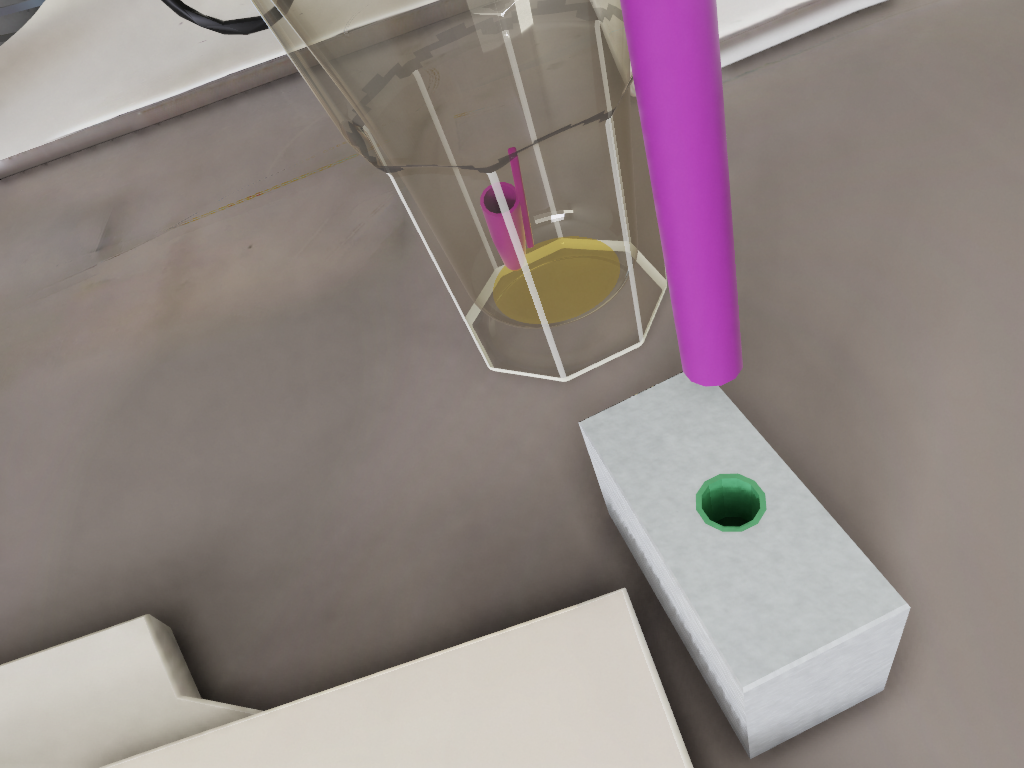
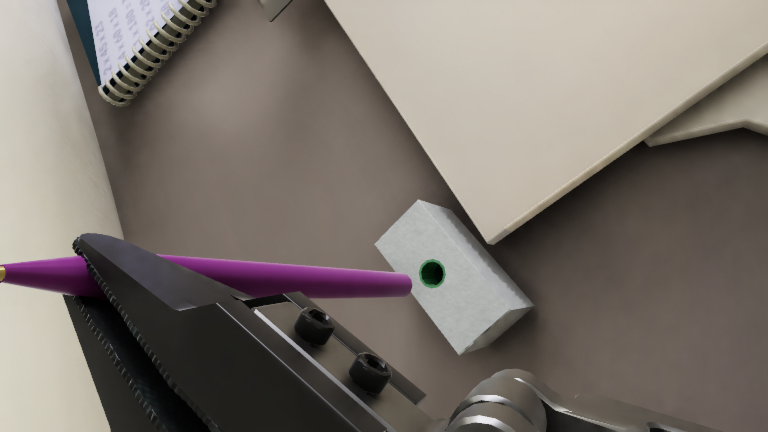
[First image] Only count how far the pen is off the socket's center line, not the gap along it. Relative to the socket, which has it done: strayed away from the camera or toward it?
away
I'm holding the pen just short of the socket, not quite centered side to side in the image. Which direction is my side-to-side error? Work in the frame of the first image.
Leftward.
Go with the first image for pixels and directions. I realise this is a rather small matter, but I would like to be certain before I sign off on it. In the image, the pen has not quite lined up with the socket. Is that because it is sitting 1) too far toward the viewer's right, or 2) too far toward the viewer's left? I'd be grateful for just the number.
2
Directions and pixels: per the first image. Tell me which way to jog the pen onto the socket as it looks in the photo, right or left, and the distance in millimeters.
Right, 0.7 millimeters
